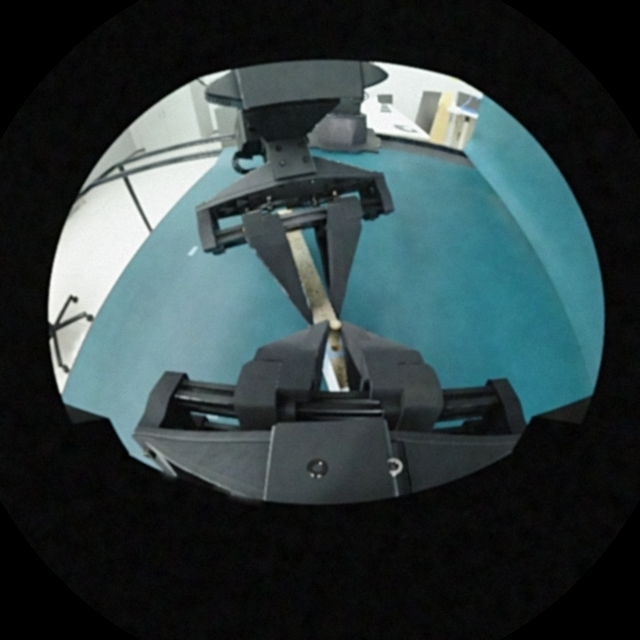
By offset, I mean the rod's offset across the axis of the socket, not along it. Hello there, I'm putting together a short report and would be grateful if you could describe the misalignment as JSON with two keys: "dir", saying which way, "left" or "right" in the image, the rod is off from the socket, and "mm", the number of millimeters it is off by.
{"dir": "left", "mm": 1.8}
